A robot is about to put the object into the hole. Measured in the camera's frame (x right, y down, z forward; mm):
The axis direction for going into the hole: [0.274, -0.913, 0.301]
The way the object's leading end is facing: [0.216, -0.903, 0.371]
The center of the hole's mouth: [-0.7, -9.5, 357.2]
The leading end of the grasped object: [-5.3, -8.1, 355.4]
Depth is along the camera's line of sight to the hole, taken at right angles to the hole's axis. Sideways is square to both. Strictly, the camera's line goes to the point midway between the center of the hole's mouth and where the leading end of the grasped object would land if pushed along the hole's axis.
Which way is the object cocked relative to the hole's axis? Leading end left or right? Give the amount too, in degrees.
left, 3°
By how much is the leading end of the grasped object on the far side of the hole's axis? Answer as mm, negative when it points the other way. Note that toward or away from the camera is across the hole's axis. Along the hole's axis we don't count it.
-0.9
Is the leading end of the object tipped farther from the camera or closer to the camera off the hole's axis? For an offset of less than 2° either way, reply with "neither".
farther
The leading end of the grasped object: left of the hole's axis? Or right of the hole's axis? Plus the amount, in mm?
left, 4.0 mm
